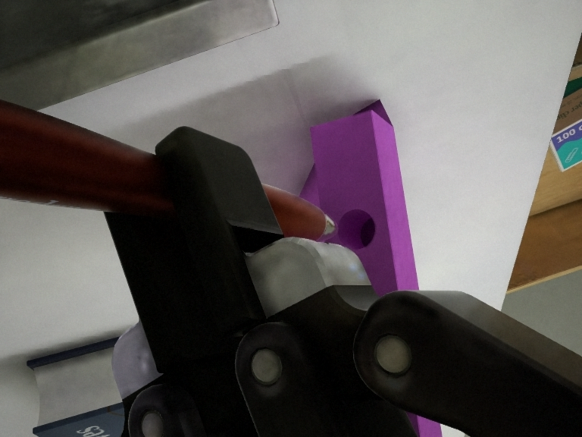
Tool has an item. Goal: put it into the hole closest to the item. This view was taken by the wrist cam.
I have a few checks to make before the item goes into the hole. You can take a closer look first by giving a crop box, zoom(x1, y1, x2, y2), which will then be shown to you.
zoom(250, 130, 460, 340)
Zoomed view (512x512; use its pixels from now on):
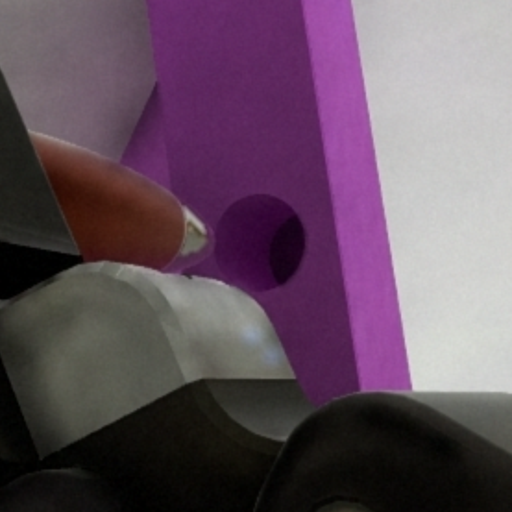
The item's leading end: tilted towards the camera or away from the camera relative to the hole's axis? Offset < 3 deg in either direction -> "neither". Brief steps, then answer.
Leading end at (202, 242)
30 mm back along its center line: (83, 213)
If it were straight, that would be at (86, 217)
The difference has a component of 3.7 px away from the camera
At about 8.56 px/mm, that's 3.7 / 8.56 = 0.4 mm
Its tail end leans asin(0.4 / 30) = 1° that way, so its leading end points towards the camera
Answer: neither
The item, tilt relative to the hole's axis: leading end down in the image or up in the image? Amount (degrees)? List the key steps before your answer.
Leading end at (202, 242)
30 mm back along its center line: (83, 213)
If it were straight, that would be at (86, 217)
The difference has a component of 3.4 px up in the image
At about 9.75 px/mm, that's 3.4 / 9.75 = 0.3 mm
Its tail end leans asin(0.3 / 30) = 1° that way, so its leading end points down in the image
Answer: Down, 1 deg
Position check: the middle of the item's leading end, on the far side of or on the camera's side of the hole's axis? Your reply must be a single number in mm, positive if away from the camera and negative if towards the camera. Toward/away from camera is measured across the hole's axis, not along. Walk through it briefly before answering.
Leading end at (202, 242), hole at (258, 242)
Gap along the axis ≈ 32.1 mm
Pushed straight in, it lands at (291, 262)
Its miss has a component of 37.0 px towards the camera
Scale that way ≈ 6.6 px/mm
Offset = 37.0 / 6.6 = 5.6 mm
Answer: -5.6
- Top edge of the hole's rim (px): (269, 194)
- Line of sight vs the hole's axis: 22 deg
